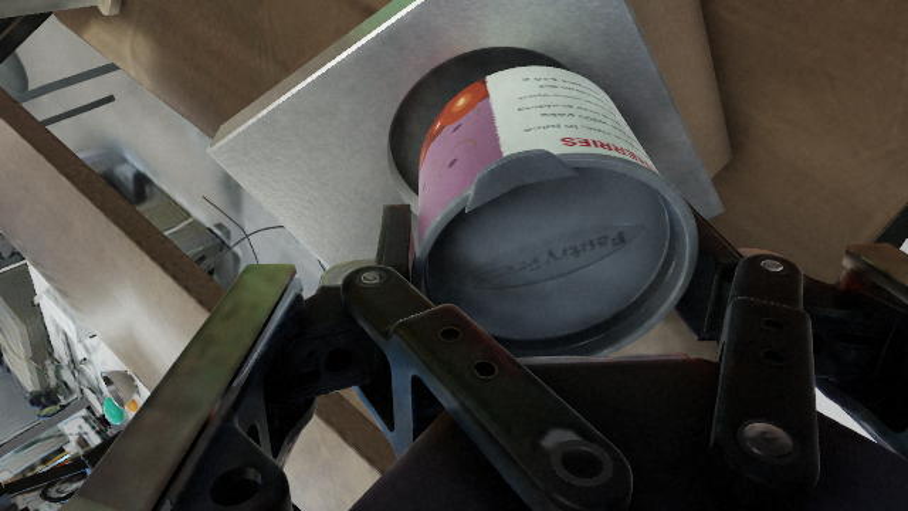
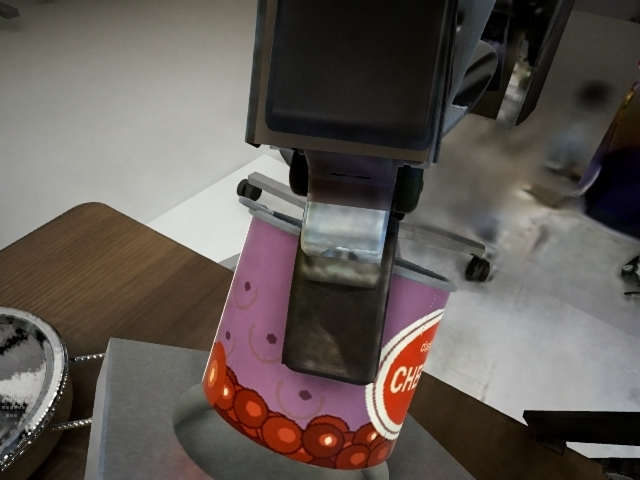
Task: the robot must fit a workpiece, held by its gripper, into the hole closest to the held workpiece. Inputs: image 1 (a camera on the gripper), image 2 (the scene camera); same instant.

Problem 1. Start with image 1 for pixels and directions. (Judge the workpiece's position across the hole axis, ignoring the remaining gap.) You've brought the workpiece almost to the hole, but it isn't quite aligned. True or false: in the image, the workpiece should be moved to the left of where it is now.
True
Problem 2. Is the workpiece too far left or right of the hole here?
right
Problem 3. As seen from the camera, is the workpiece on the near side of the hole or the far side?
far
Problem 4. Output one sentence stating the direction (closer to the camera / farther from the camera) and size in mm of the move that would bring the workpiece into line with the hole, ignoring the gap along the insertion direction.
Move it 2.6 mm closer to the camera.
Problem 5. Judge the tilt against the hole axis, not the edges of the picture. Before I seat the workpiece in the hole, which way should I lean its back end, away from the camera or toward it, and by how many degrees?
Toward the camera, by 3 degrees.
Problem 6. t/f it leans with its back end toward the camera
false
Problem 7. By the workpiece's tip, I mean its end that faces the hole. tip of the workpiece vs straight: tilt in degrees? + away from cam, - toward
-3°
